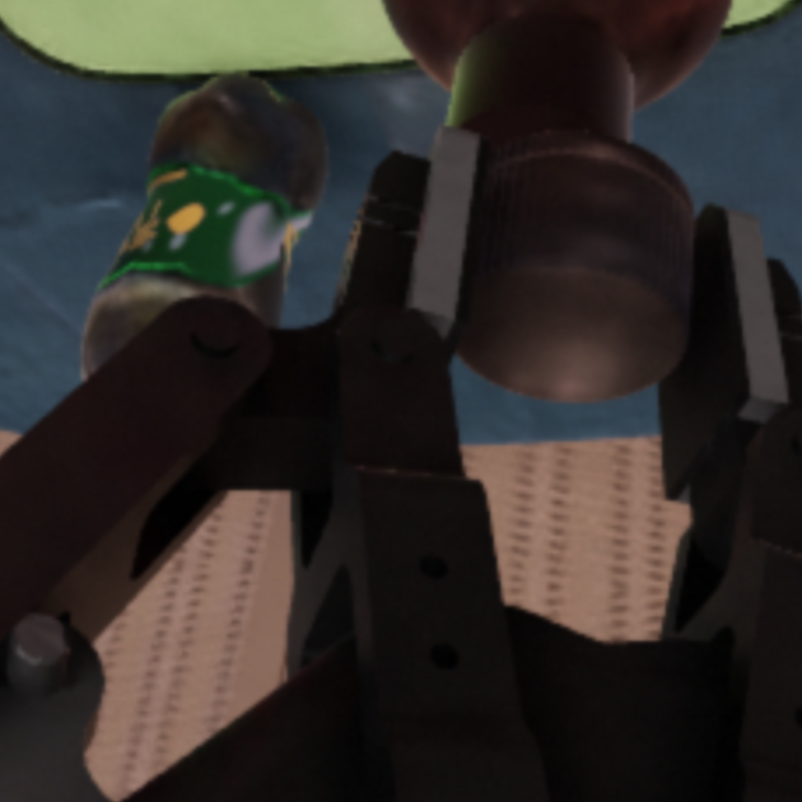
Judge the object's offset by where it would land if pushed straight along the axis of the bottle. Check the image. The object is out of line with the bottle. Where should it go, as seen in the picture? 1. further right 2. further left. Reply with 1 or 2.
2
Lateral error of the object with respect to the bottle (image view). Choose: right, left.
Right
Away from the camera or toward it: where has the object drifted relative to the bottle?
Toward it
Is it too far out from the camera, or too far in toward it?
Too far in toward the camera, 2.5 mm.
